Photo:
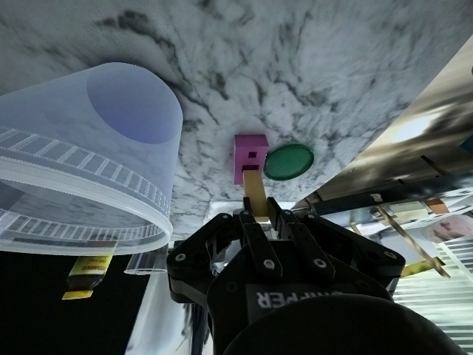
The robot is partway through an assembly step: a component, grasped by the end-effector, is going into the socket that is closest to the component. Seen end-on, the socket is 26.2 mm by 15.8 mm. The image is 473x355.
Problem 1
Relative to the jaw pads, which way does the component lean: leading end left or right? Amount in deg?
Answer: 2° left
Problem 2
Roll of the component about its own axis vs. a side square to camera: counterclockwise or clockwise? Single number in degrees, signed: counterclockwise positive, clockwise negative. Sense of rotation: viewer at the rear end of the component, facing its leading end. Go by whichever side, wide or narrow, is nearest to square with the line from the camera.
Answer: -11
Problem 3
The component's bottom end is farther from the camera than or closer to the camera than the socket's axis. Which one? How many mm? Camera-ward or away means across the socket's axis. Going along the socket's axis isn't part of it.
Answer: Unclear from this view: somewhere between 2.0 mm closer and 8.0 mm farther. A closer look or another angle would help.
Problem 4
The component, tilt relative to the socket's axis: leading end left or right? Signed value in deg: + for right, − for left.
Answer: 1
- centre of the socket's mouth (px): [250, 168]
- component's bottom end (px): [251, 173]
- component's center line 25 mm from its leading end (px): [253, 186]
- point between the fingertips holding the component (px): [257, 204]
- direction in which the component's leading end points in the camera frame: [-0.04, -0.75, 0.66]
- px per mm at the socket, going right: 0.7
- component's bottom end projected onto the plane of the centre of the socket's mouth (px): [250, 169]
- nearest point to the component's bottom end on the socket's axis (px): [251, 172]
